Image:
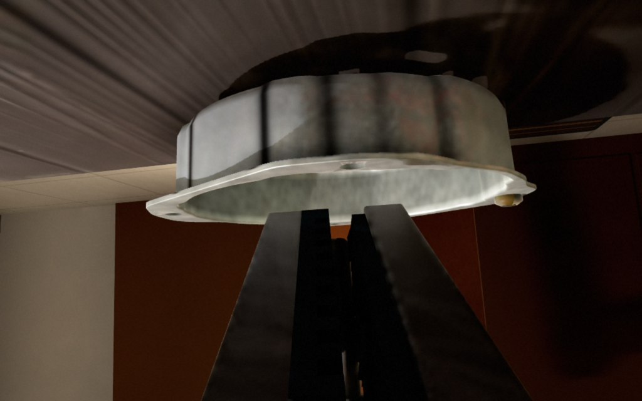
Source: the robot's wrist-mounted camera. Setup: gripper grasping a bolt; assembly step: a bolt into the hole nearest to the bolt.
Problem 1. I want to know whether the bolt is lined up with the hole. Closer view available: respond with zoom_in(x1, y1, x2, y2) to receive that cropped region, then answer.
zoom_in(160, 61, 500, 401)
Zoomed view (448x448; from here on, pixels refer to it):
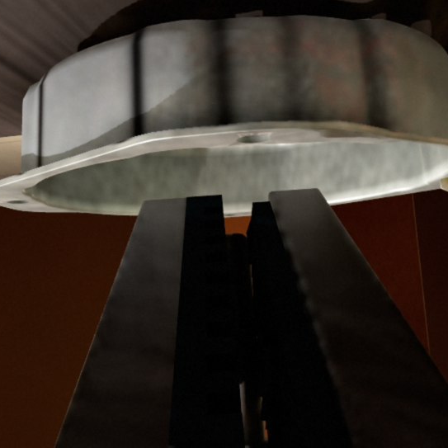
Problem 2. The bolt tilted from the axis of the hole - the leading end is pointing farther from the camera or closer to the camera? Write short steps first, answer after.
If it were straight, the bolt would be seen about 86° from end-on
It's seen about 80° from end-on
Its tail end leans 86 - 80 = 6° closer to the camera, so its leading end points farther from the camera
Answer: Farther
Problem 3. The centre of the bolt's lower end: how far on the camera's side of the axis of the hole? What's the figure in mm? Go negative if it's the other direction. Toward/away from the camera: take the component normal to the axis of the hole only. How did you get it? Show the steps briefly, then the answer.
Leading end at (232, 235), hole at (253, 139)
Gap along the axis ≈ 13.2 mm
Pushed straight in, it lands at (226, 134)
Its miss has a component of 6.1 px closer to the camera
Scale that way ≈ 1.73 px/mm
Offset = 6.1 / 1.73 = 3.5 mm
Answer: 3.5
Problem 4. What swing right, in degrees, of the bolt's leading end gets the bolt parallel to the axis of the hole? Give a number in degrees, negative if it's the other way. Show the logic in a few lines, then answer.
Leading end at (232, 235)
20 mm back along its center line: (244, 399)
If it were straight, that would be at (241, 397)
The difference has a component of 2.8 px right
At about 8.22 px/mm, that's 2.8 / 8.22 = 0.3 mm
Its tail end leans asin(0.3 / 20) = 1° that way, so its leading end points left
Answer: 1
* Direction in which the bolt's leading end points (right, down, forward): [-0.07, -0.97, 0.25]
